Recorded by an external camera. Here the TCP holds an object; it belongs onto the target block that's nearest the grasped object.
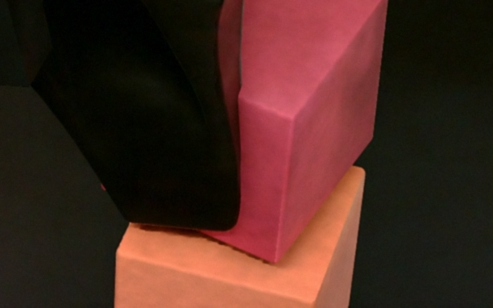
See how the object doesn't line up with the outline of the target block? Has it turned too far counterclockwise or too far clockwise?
clockwise

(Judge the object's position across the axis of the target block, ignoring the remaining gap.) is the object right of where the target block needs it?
no

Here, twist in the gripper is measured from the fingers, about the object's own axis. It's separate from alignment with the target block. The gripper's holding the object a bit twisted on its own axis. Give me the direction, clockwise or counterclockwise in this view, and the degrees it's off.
Clockwise, 12°

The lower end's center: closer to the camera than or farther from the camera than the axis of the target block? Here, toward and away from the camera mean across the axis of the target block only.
farther

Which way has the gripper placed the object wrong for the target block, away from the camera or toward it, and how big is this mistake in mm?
Away from the camera, 8.2 mm.

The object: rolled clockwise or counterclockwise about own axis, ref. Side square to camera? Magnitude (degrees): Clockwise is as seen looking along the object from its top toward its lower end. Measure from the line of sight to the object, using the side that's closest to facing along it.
clockwise, 26°

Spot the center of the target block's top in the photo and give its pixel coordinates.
(243, 208)

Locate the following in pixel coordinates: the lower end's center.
(238, 164)

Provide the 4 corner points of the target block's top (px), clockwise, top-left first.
(175, 118), (368, 166), (316, 304), (113, 252)

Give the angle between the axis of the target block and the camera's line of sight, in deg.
45°

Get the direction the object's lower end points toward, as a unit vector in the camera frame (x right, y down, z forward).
[-0.06, 0.74, 0.67]

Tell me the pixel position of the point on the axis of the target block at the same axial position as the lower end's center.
(244, 198)

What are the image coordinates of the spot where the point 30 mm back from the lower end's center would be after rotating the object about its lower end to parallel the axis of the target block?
(249, 35)

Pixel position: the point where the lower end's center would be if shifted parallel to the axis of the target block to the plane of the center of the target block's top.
(237, 174)

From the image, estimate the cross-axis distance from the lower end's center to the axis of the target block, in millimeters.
8.3 mm
